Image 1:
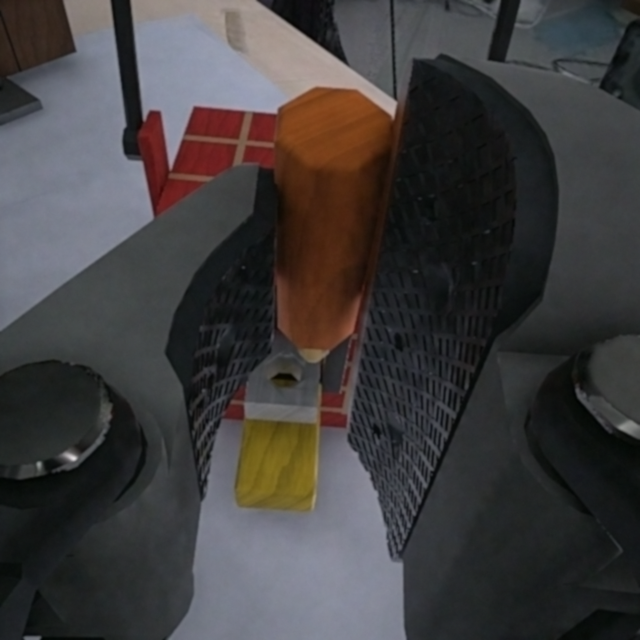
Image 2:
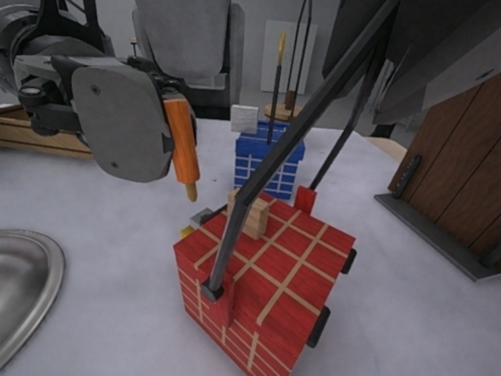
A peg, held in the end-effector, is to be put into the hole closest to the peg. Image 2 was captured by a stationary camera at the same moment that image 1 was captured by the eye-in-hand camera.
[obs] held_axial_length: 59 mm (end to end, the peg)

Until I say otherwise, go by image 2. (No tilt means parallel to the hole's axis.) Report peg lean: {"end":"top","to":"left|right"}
{"end":"top","to":"left"}
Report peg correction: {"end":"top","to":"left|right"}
{"end":"top","to":"right"}
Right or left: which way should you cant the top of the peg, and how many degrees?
Right, 6 degrees
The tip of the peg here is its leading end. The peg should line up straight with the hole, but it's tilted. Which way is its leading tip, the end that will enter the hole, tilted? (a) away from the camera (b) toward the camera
b
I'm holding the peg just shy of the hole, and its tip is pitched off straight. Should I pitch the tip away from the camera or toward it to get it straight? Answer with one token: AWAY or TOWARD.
AWAY
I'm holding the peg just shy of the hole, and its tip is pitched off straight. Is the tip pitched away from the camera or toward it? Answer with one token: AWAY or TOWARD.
TOWARD
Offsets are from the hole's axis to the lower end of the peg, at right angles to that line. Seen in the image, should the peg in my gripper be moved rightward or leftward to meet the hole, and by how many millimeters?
Rightward, 7.9 mm
